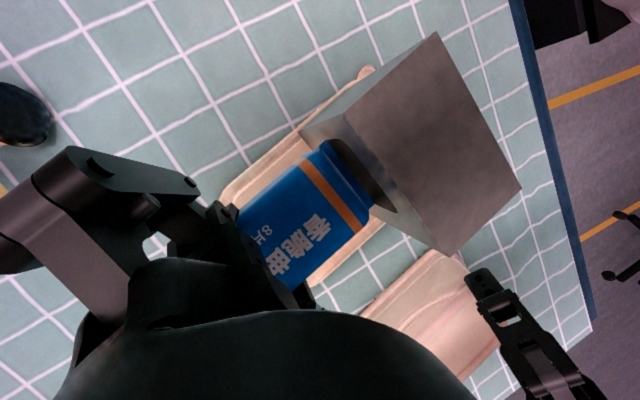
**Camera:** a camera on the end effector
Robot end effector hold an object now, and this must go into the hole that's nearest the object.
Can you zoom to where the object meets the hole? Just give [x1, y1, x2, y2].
[220, 40, 420, 240]
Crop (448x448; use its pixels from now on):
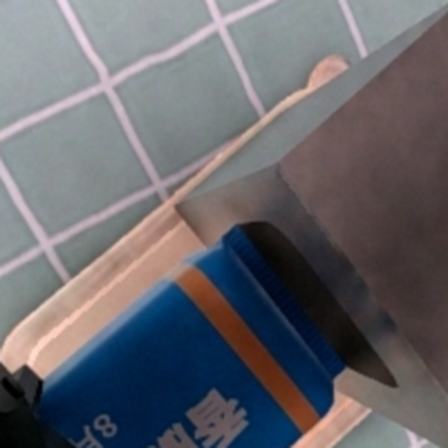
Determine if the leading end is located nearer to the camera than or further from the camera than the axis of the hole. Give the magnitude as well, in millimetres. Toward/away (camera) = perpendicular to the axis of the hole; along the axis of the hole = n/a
Hard to tell from this view: somewhere between 10 mm nearer and 1 mm further. A closer look or another angle would help.
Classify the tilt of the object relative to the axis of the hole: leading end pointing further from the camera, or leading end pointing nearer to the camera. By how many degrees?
0°
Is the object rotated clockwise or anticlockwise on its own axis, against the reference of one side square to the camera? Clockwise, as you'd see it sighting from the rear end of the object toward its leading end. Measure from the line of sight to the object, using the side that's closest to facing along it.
Clockwise
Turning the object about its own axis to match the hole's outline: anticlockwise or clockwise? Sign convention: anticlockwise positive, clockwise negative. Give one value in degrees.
-1
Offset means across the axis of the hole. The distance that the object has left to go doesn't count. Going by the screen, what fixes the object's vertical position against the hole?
Bring it lower
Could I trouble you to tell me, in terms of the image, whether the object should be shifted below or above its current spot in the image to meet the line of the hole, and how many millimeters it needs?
Below, 5 mm
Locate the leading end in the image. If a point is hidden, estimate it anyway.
(293, 298)
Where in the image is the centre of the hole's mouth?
(313, 304)
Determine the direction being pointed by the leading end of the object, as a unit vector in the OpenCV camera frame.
[0.75, -0.66, 0.07]
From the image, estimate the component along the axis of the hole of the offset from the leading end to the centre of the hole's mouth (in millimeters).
3 mm
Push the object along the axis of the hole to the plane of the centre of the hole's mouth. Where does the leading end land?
(302, 291)
